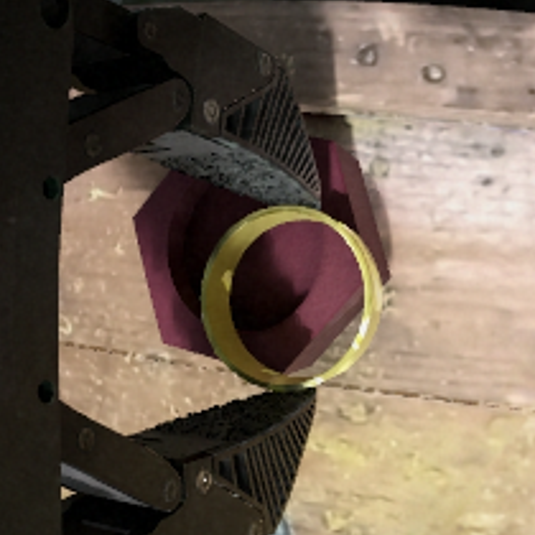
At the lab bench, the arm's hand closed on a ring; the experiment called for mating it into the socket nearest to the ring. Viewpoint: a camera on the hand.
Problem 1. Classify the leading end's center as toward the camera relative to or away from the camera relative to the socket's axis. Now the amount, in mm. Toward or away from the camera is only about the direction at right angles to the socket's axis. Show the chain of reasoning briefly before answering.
Leading end at x=301, y=298, socket at x=241, y=244
Gap along the axis ≈ 4.5 mm
Pushed straight in, it lands at x=305, y=298
Its miss has a component of 68.4 px toward the camera
Scale that way ≈ 2.91 px/mm
Offset = 68.4 / 2.91 = 23.5 mm
Answer: toward, 23.5 mm
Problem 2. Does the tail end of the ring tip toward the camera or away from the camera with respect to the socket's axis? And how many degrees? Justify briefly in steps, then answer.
If it were straight, the ring would be seen about 18° from end-on
It's seen about 15° from end-on
Its tail end leans 18 - 15 = 3° toward the camera, so its leading end points away from the camera
Answer: toward, 3 degrees
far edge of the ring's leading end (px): x=223, y=290
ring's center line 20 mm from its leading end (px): x=282, y=297
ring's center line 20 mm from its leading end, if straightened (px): x=278, y=298
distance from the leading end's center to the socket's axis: 27.9 mm
